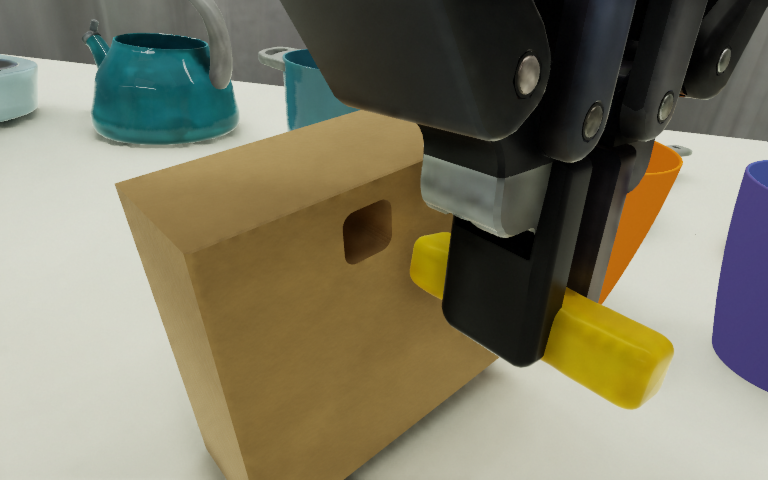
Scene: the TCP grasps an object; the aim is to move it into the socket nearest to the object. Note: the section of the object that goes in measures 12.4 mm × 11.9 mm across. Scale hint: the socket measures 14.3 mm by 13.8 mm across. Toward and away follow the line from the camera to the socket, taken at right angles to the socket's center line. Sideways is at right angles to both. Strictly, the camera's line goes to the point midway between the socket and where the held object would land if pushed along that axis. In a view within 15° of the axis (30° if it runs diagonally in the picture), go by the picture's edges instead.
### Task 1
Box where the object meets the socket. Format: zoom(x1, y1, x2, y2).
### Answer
zoom(260, 90, 620, 450)
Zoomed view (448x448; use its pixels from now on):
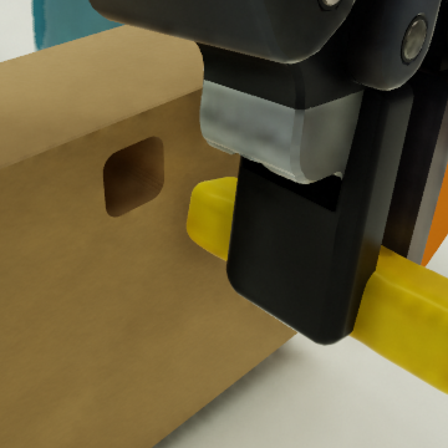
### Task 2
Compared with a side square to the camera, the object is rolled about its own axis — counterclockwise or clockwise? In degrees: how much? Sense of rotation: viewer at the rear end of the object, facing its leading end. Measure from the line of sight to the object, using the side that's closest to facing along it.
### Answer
28° counterclockwise
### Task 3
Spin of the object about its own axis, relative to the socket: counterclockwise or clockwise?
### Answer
Clockwise
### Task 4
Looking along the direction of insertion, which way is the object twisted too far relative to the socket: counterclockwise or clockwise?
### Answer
clockwise
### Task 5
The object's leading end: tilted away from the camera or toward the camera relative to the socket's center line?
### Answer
Away
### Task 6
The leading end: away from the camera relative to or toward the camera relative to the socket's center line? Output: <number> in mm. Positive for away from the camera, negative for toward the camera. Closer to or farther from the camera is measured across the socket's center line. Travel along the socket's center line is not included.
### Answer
+8.8
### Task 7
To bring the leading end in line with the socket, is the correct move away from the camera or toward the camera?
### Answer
Toward
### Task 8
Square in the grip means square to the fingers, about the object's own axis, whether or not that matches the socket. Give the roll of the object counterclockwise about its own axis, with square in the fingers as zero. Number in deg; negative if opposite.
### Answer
-5
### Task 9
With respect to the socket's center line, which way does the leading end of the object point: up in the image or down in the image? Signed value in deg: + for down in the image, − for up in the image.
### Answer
+1
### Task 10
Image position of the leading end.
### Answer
(205, 203)
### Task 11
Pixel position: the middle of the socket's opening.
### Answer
(135, 177)
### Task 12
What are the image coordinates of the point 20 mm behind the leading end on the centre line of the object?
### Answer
(290, 249)
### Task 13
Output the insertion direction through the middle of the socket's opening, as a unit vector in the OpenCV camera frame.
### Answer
[-0.66, -0.39, 0.65]
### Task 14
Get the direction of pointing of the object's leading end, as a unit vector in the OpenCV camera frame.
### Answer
[-0.64, -0.36, 0.68]
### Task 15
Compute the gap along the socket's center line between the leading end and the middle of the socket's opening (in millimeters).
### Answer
10.5
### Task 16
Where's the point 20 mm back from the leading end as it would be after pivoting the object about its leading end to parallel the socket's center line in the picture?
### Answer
(291, 253)
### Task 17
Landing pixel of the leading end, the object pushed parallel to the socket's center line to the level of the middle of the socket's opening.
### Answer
(167, 181)
